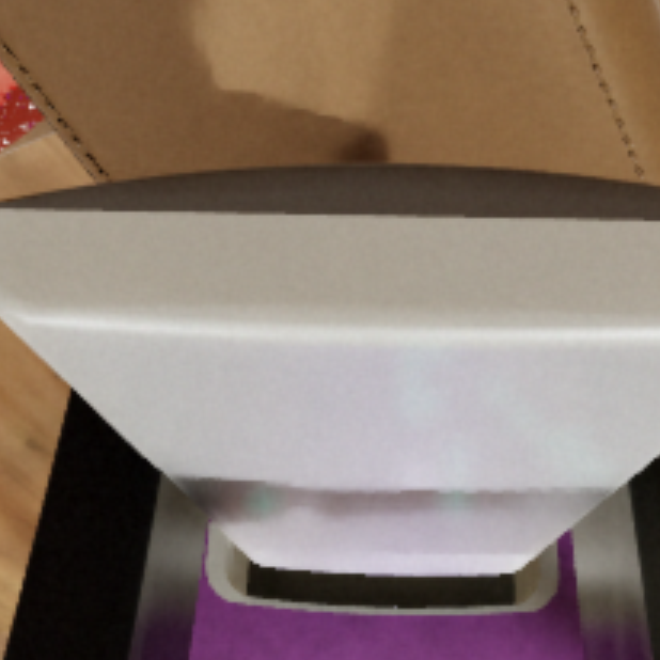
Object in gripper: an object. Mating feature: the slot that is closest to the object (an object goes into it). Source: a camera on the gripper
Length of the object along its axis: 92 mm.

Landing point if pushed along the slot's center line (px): (385, 548)
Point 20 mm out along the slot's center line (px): (383, 520)
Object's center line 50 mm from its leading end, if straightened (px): (393, 423)
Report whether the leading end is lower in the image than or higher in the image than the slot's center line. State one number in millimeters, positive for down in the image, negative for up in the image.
-0.4
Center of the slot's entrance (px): (381, 552)
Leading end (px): (386, 540)
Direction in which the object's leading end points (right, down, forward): [0.03, 0.39, 0.92]
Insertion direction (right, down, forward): [0.02, 0.44, 0.90]
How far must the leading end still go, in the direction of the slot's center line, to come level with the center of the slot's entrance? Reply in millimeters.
Hard to tell when looking along the axis: roughly 0 to 10 mm. A side view would help.
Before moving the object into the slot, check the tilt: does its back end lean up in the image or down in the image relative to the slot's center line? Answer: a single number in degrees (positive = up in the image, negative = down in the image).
-3
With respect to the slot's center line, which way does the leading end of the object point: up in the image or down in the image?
Up
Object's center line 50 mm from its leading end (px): (389, 457)
